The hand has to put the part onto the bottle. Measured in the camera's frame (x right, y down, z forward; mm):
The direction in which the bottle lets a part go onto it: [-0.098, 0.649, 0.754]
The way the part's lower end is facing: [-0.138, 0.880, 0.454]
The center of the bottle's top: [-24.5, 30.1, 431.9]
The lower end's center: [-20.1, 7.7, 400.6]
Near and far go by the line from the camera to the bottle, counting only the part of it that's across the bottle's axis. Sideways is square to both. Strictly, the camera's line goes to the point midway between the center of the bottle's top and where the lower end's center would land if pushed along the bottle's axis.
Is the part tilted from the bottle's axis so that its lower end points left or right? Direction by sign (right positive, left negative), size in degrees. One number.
-1.9

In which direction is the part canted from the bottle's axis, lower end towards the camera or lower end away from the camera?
towards

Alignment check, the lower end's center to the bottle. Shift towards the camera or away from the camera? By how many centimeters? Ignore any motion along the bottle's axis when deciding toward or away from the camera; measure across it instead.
away, 0.35 cm

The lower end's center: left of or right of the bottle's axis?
right
